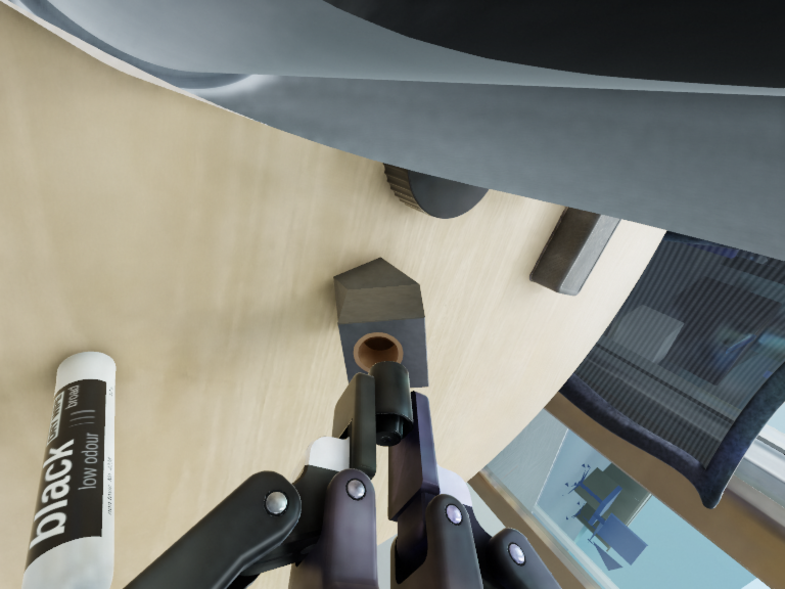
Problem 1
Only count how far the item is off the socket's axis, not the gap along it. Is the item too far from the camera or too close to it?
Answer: Too close to the camera, by 5.4 mm.
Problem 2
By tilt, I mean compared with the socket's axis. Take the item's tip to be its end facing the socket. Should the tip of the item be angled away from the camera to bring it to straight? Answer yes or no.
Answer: yes
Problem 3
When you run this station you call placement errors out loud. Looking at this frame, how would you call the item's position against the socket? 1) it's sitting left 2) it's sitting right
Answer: 2
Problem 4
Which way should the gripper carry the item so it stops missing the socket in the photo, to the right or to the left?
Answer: It should carry it to the left.
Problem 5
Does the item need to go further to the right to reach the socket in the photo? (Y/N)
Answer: N
